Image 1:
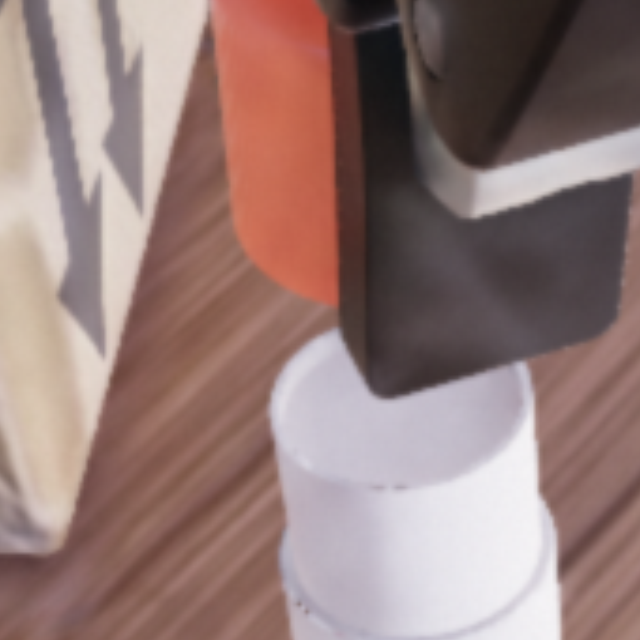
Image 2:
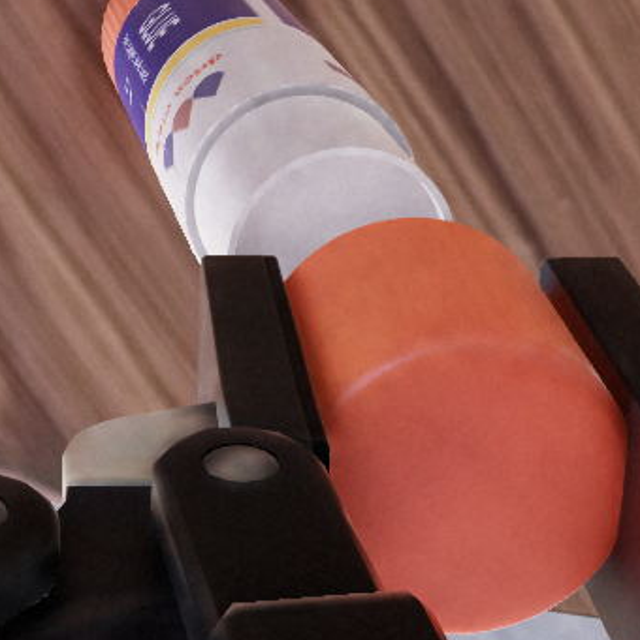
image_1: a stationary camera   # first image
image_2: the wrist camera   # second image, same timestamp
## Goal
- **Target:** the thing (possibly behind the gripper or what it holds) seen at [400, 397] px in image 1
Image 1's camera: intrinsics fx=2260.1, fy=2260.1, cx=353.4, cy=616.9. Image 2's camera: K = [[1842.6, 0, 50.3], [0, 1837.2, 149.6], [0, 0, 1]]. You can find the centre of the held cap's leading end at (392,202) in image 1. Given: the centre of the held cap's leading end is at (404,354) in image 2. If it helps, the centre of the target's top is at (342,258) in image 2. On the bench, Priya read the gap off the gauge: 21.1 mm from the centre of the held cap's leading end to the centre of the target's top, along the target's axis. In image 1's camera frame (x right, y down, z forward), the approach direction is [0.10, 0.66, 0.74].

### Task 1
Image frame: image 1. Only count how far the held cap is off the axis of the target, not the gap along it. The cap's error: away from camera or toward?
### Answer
Away from the camera.
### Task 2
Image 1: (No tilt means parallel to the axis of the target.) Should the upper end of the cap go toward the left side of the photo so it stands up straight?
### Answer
Yes
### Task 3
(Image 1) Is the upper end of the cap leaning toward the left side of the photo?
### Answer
No
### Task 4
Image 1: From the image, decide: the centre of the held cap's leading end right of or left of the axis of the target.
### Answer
right
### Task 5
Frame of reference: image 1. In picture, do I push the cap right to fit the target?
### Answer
No
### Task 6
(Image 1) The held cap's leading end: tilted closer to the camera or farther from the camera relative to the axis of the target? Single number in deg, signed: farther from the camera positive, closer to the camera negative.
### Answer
4
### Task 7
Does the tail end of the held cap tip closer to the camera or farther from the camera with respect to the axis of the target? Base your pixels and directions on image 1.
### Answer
closer
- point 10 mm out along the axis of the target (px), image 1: (391,313)
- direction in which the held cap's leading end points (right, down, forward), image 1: [0.05, 0.62, 0.78]
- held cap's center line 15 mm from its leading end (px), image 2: (440,431)
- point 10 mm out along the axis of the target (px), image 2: (367,295)
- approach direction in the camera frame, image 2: [-0.09, -0.29, 0.95]
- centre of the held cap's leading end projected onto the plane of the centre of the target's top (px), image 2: (347,271)
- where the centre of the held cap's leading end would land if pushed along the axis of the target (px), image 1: (412,388)
